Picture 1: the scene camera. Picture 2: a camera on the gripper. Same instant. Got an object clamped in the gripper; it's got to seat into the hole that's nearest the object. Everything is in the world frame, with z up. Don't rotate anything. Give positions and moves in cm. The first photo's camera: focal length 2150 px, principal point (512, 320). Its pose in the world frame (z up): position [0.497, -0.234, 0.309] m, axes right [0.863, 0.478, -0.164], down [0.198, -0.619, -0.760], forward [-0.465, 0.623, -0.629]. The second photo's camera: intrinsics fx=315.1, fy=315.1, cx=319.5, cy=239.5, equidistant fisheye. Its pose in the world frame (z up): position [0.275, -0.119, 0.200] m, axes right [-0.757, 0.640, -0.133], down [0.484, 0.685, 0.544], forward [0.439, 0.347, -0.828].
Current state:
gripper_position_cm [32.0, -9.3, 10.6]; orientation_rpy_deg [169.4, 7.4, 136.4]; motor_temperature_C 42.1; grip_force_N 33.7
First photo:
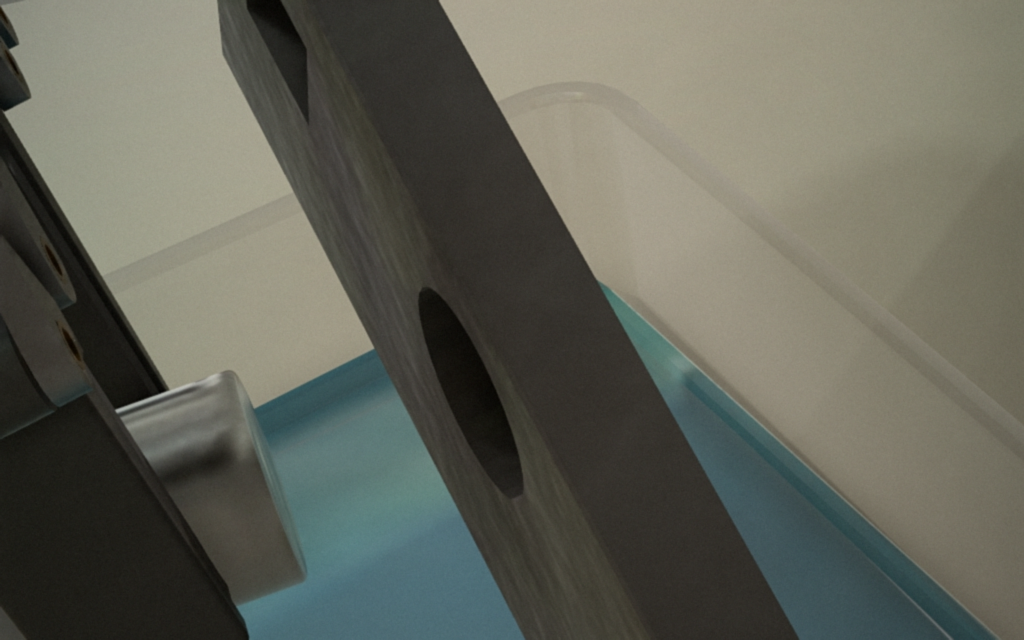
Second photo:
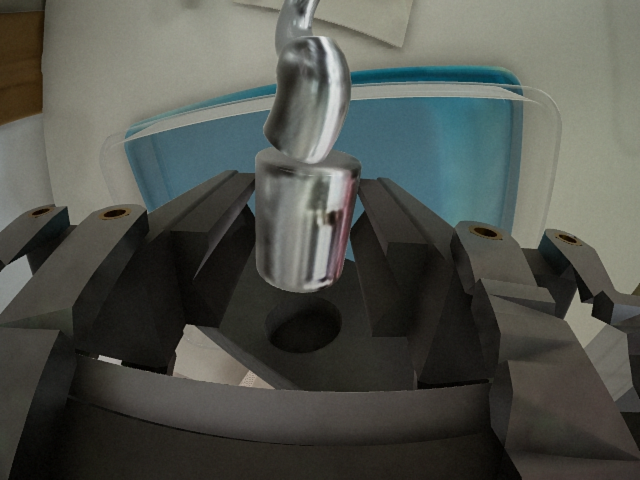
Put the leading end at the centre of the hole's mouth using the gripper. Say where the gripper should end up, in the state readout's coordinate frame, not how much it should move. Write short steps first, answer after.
Now at [32.0, -9.3, 10.6]
Move by [1.9, 2.3, 0.1]
x: 32.0 + 1.9 = 33.9
y: -9.3 + 2.3 = -7.0
z: 10.6 + 0.1 = 10.7
Answer: [33.9, -7.0, 10.7]
